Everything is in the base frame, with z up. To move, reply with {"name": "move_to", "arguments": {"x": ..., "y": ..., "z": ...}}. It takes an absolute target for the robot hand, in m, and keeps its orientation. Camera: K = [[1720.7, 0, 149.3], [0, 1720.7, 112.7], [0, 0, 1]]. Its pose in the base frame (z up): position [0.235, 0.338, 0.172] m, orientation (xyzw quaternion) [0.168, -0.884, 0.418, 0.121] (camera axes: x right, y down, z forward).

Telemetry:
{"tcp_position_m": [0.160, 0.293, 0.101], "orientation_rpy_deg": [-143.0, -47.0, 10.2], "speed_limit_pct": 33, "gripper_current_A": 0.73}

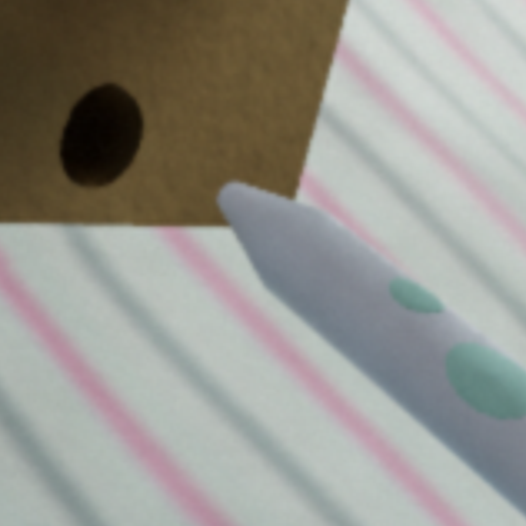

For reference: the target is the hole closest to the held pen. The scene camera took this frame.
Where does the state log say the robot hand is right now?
[0.160, 0.293, 0.101]

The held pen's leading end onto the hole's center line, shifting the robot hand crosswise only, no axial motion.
{"name": "move_to", "arguments": {"x": 0.160, "y": 0.293, "z": 0.101}}

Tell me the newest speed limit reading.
33%
